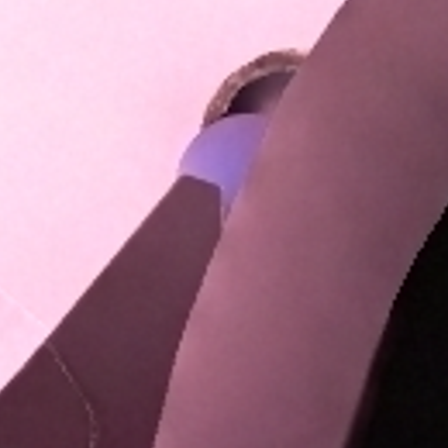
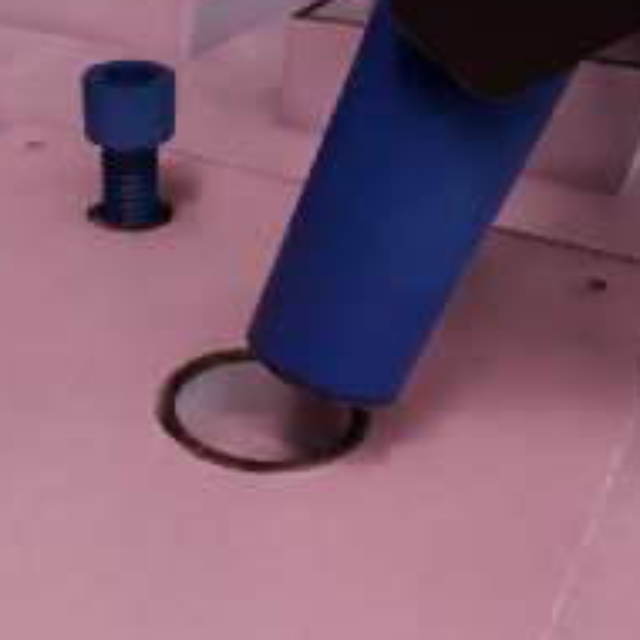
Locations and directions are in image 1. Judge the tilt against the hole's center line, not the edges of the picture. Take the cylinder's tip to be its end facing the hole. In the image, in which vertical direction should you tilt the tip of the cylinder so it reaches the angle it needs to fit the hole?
Down

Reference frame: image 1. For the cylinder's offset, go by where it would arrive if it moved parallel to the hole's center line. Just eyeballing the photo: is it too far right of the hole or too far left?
It's too far left.

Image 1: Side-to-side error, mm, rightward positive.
-5.6 mm

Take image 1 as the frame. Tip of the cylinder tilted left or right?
Left

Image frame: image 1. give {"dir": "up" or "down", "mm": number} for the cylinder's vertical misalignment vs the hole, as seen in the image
{"dir": "down", "mm": 3.8}
